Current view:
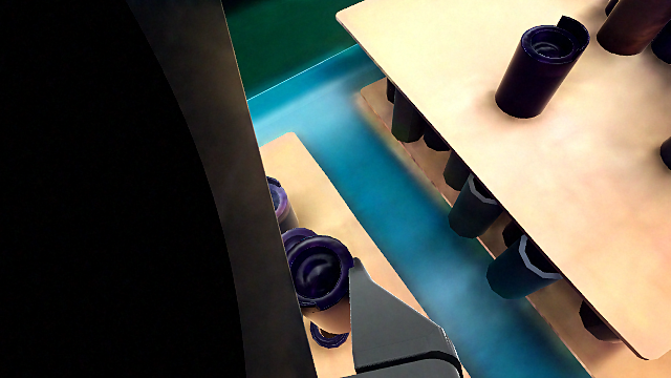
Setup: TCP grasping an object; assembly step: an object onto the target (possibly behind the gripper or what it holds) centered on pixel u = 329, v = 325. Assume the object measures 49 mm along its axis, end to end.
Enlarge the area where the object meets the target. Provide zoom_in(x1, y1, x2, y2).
zoom_in(280, 240, 400, 360)
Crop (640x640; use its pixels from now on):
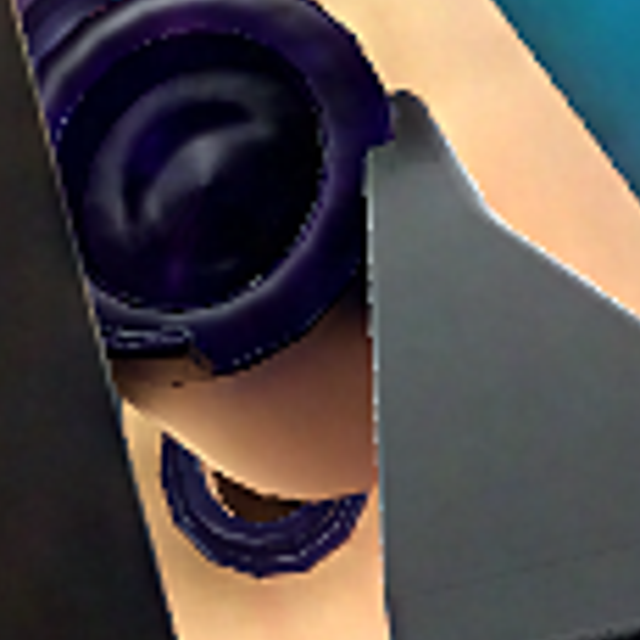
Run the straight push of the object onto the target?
No. Swing the object's top 9° to the right and 5° toward the bottom of the picture, pivoting on its leading end. Move the object 10 mm to the left and 5 mm toward the bottom of the picture. Then push it straight on.
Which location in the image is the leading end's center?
(317, 322)
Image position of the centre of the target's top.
(262, 454)
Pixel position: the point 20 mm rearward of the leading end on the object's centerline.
(263, 257)
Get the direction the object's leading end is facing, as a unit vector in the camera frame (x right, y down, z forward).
[0.23, 0.53, 0.82]
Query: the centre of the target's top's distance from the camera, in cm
22.7 cm
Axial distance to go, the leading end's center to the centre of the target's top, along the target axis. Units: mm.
Unclear when looking along the axis: about 46 to 70 mm. A side view would help.
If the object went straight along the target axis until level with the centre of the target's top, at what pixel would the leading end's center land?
(347, 403)
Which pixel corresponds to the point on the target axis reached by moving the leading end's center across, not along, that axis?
(208, 387)
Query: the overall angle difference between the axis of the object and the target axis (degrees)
10
